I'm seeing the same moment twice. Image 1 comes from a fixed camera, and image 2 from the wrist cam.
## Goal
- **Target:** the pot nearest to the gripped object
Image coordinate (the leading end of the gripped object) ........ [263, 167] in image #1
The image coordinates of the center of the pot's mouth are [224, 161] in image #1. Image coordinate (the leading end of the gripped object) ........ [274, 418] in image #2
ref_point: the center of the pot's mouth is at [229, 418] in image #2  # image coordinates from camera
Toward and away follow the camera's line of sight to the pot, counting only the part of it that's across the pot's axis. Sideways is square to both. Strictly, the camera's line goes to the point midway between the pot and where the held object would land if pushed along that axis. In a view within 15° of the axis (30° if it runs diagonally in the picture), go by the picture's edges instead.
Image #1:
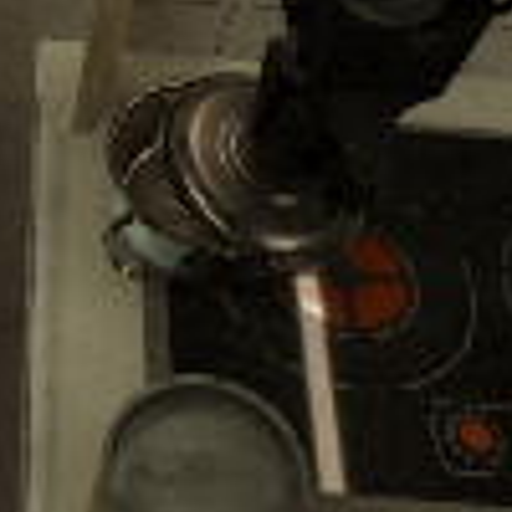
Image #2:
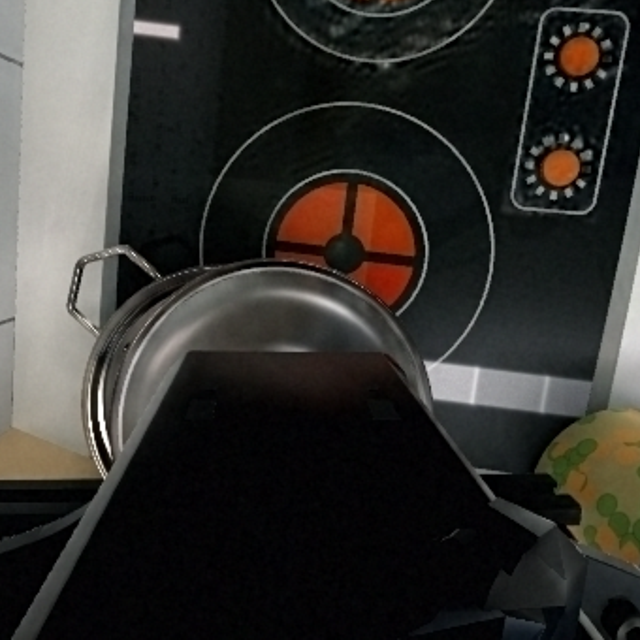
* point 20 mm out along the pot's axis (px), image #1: [235, 130]
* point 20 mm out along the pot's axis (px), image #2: [213, 449]
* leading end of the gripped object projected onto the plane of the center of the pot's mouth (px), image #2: [282, 394]
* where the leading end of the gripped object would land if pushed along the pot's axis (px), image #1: [253, 194]
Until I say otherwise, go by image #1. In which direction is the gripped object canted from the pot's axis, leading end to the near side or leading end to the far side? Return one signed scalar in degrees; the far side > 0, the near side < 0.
2
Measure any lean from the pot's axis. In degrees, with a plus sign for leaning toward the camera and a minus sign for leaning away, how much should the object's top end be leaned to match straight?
-2°
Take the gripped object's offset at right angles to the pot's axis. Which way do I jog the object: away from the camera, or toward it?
away
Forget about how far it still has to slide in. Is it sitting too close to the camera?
Yes
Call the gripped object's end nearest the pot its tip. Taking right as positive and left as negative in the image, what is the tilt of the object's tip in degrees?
-14°
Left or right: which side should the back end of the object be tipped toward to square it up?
Left
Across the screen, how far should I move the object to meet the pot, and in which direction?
15 mm to the left
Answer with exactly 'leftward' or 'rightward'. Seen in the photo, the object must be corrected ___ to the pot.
leftward
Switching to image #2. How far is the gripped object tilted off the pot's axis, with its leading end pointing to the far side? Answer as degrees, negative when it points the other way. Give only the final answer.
14
